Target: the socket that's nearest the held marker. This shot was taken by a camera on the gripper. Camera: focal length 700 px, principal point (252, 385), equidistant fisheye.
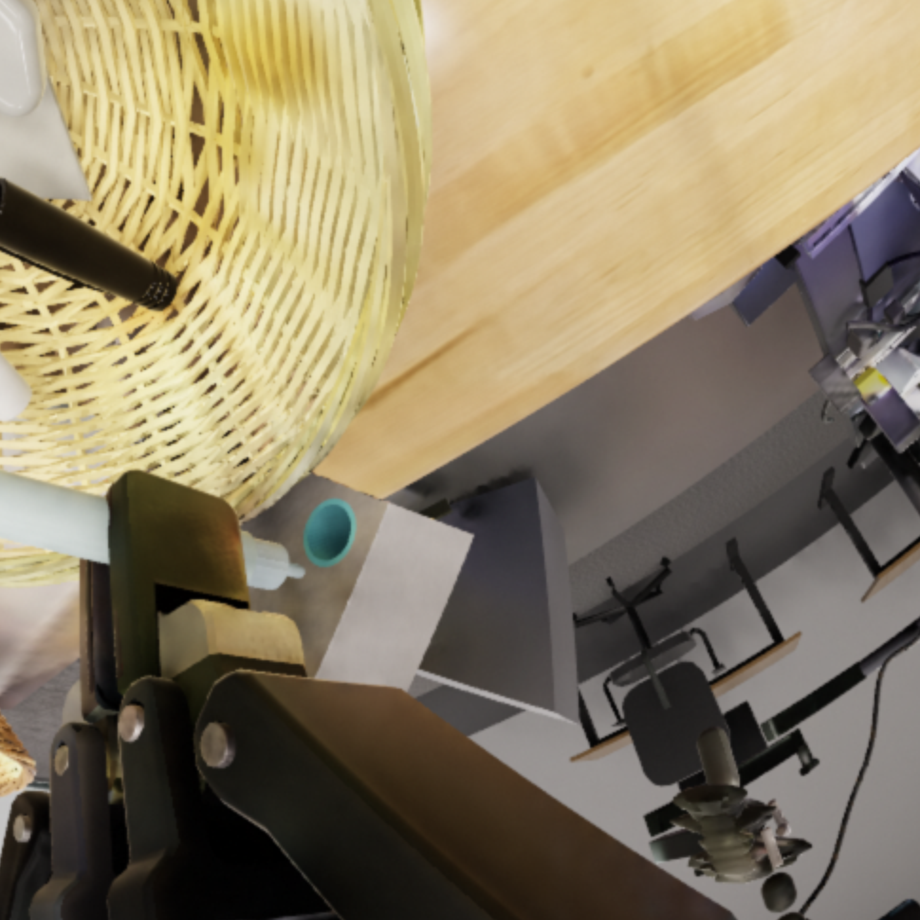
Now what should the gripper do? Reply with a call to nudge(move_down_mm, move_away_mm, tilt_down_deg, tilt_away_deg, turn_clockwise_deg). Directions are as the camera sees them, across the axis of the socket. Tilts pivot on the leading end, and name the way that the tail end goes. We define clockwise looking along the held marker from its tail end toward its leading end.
nudge(-9.4, 0.5, -3, -3, 0)
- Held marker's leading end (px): (303, 572)
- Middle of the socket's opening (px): (328, 532)
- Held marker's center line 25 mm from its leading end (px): (202, 552)
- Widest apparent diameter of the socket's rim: 58 px
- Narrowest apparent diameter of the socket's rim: 41 px
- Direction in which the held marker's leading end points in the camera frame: [0.78, 0.31, 0.55]
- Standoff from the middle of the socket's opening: 4.4 mm
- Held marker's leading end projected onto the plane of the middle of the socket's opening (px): (318, 576)
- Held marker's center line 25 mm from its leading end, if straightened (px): (208, 547)
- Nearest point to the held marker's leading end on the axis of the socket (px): (314, 527)
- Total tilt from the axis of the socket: 4 deg
